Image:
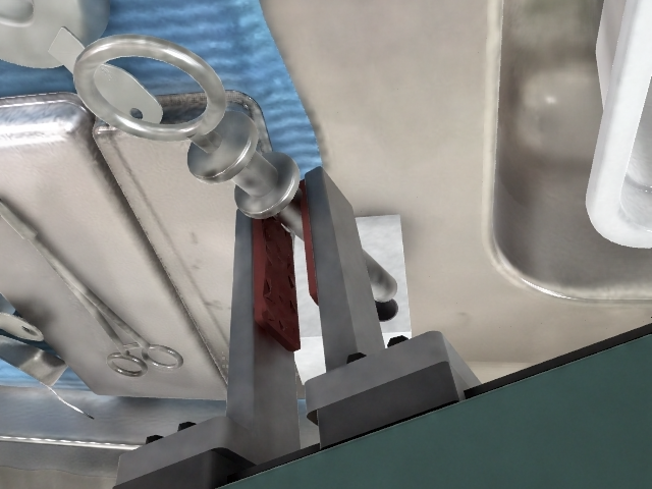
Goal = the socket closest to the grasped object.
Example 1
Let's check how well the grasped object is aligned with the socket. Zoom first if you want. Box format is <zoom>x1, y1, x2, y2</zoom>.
<zoom>330, 230, 460, 360</zoom>
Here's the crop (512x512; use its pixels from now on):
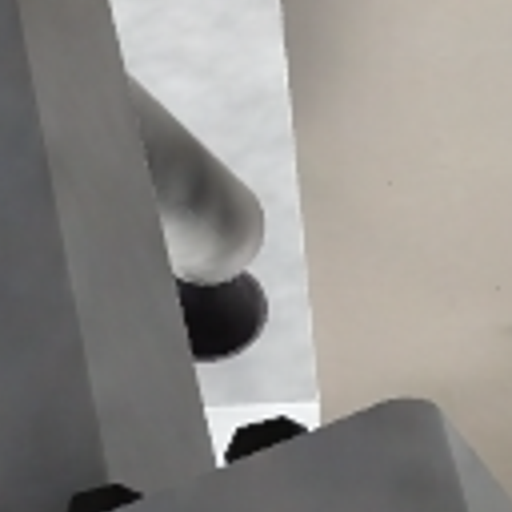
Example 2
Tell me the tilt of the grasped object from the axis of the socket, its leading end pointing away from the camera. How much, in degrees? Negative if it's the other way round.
14
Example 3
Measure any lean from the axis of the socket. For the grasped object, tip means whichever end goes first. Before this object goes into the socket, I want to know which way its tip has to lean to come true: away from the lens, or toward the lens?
Toward the lens
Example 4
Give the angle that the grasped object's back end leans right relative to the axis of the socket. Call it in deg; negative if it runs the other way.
-22
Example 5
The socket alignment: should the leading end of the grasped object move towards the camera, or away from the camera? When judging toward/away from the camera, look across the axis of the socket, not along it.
away
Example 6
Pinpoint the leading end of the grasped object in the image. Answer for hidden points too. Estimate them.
(219, 237)
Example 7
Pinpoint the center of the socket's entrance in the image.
(202, 309)
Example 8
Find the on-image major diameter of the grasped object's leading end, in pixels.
111
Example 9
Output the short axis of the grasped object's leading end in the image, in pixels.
95
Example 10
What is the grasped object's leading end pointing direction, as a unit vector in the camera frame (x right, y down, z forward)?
[0.48, 0.40, 0.78]
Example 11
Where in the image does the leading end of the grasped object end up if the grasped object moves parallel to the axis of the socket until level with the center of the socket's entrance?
(228, 355)
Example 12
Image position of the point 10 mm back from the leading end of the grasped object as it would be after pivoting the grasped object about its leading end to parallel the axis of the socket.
(214, 167)
